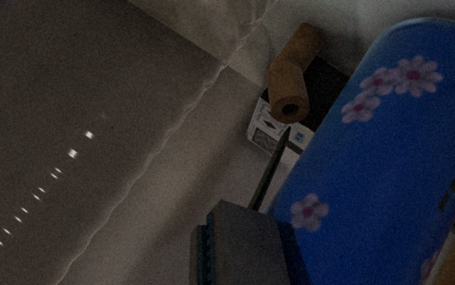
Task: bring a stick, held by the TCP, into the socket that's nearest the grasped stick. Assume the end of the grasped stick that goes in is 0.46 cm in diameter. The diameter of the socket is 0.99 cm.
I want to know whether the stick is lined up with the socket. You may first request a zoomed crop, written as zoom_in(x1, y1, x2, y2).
zoom_in(240, 90, 340, 190)
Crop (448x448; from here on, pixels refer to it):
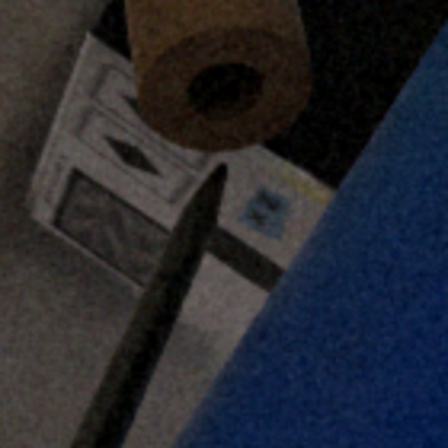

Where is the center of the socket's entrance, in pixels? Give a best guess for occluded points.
(225, 91)

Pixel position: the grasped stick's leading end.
(223, 165)

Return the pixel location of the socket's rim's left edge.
(185, 99)

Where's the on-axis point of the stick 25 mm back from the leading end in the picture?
(181, 256)

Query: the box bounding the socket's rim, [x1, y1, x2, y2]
[186, 62, 265, 120]

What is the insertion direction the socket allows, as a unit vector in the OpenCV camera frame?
[-0.02, -0.74, 0.67]

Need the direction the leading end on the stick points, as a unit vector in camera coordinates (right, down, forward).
[0.32, -0.45, 0.84]

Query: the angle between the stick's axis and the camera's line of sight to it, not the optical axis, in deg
27

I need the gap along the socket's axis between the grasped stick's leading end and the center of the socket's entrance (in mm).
7.3

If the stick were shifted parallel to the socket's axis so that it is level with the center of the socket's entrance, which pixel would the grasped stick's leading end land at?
(215, 124)

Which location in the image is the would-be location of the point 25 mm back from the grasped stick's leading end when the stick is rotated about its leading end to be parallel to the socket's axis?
(249, 320)

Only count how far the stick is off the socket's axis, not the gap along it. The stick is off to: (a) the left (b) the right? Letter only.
a

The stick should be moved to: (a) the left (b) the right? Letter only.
b

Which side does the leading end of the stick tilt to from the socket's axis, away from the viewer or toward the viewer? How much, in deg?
24° away

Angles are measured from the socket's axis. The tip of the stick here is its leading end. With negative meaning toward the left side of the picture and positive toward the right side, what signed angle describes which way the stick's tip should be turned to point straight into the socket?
-14°

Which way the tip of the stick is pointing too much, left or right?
It points too much to the right.

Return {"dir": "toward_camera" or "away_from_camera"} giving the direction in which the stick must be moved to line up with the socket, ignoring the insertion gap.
{"dir": "toward_camera"}

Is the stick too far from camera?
Yes
